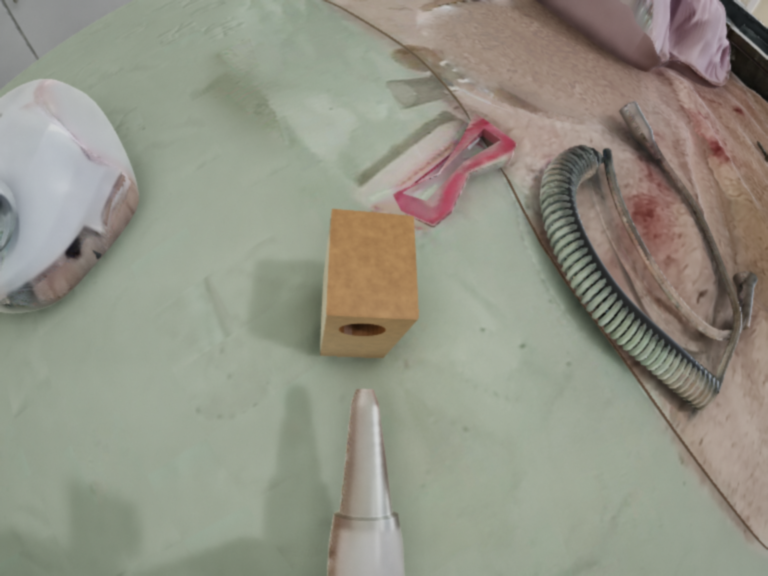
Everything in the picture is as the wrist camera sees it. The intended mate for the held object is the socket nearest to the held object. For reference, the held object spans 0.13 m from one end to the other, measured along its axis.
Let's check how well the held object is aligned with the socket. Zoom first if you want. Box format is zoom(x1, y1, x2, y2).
zoom(200, 280, 490, 570)
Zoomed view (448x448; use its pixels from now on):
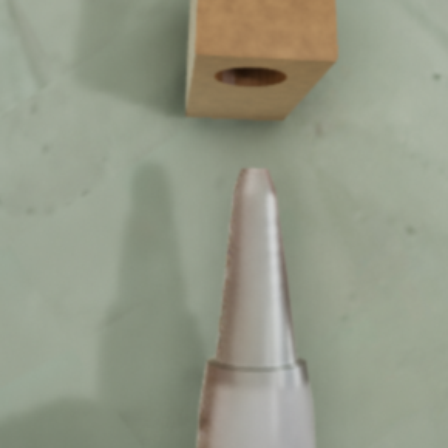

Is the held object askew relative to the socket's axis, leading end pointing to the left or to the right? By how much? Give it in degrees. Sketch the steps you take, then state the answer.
Leading end at (254, 169)
30 mm back along its center line: (254, 333)
If it were straight, that would be at (255, 333)
The difference has a component of 0.7 px to the left
At about 5.72 px/mm, that's 0.7 / 5.72 = 0.1 mm
Its rear end leans asin(0.1 / 30) = 0° that way
Final answer: 0°

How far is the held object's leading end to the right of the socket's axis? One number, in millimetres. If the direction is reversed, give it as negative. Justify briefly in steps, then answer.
Leading end at (254, 169), socket at (250, 77)
Gap along the axis ≈ 16.6 mm
Pushed straight in, it lands at (254, 81)
Its miss has a component of 4.0 px to the right
Scale that way ≈ 5.39 px/mm
Offset = 4.0 / 5.39 = 0.7 mm
Final answer: 0.7

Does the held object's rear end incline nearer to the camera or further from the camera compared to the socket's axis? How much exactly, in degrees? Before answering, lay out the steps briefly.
If it were straight, the held object would be seen about 83° from end-on
It's seen about 83° from end-on
Its rear end leans 83 - 83 = 0°
Final answer: 0°

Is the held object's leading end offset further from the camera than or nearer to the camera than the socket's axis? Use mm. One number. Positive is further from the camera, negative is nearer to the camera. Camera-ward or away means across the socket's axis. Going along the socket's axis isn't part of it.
2.8

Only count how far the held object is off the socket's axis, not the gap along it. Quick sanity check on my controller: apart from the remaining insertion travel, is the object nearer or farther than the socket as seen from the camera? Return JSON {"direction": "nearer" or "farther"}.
{"direction": "farther"}

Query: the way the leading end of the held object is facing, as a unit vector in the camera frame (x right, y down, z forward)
[-0.01, -0.93, 0.37]

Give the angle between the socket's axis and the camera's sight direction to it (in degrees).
74

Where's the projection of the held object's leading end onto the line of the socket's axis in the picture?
(250, 167)
